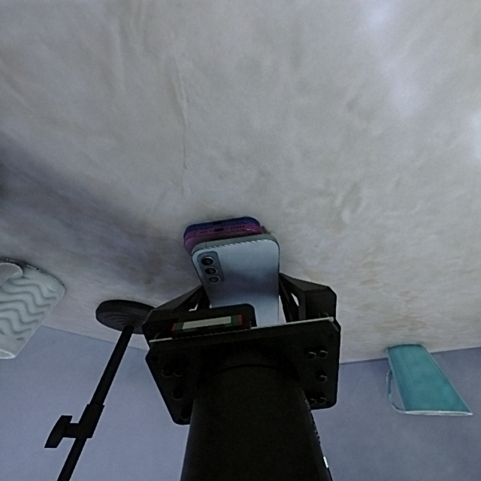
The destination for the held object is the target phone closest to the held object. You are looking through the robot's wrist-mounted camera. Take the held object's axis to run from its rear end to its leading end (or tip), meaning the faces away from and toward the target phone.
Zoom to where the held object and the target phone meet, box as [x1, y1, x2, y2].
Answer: [100, 220, 290, 410]
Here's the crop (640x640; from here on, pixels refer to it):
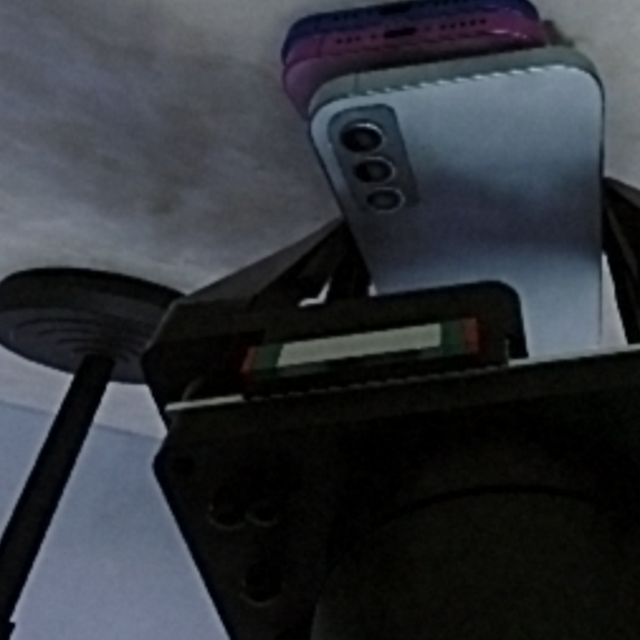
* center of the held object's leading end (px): (482, 237)
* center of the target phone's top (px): (466, 205)
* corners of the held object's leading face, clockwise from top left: (296, 79), (598, 36), (596, 334), (413, 357)
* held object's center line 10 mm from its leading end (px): (485, 265)
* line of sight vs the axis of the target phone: 59°
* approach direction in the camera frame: [0.04, -0.72, 0.69]
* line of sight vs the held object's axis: 56°
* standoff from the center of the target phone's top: 11.7 mm
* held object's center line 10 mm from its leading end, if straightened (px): (481, 267)
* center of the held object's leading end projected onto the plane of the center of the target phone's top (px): (484, 204)
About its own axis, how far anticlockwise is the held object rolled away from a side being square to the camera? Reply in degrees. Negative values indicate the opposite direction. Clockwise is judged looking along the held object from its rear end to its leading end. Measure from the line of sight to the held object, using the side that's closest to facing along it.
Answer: 4
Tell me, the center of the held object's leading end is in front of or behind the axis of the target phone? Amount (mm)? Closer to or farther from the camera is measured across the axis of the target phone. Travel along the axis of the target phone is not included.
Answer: in front, 1.0 mm
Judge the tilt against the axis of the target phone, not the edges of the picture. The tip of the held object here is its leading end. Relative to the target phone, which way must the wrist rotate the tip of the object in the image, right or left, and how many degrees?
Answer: Right, 6 degrees
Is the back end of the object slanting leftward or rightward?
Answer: It slants rightward.
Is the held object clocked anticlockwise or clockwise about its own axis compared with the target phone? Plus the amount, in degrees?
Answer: clockwise, 6°
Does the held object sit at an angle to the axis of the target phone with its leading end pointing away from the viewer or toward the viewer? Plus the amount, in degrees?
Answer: away, 6°
